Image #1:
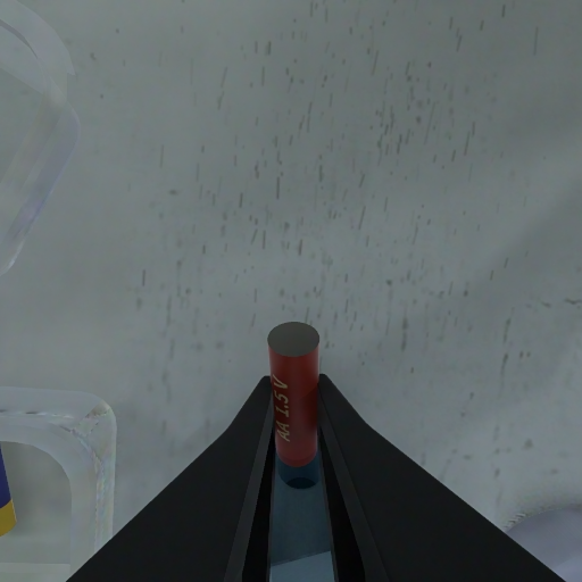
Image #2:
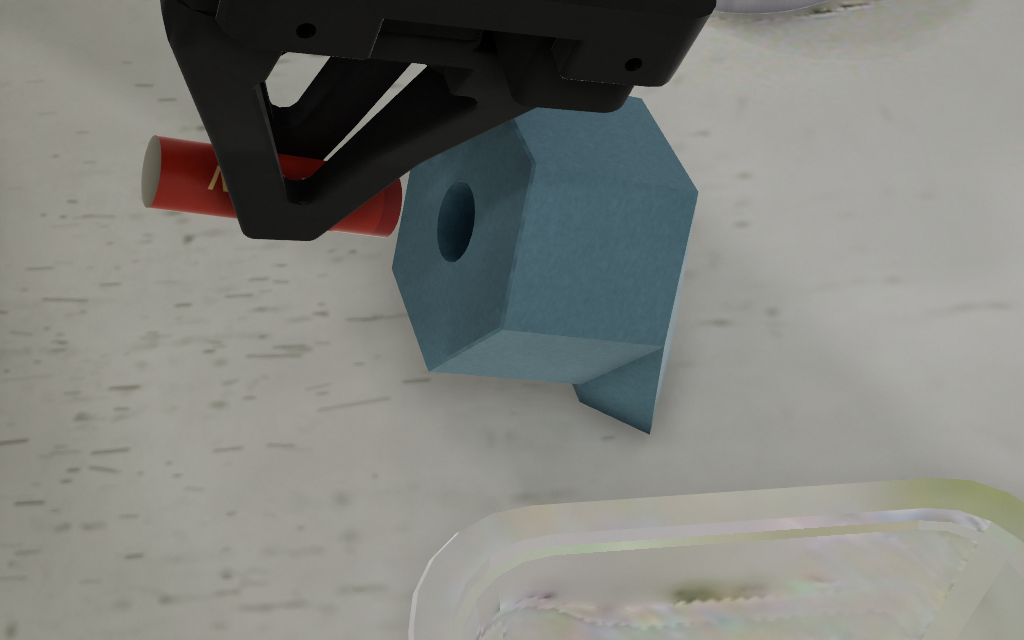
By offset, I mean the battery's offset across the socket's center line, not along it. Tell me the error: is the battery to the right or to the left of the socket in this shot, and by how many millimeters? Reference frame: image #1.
To the left, 1.4 millimeters
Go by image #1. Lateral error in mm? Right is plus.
-1.4 mm
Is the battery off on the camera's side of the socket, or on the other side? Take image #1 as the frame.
the camera's side
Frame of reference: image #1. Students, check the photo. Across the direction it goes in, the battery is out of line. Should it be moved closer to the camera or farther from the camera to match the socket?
Farther
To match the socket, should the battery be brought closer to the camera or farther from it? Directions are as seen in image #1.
Farther
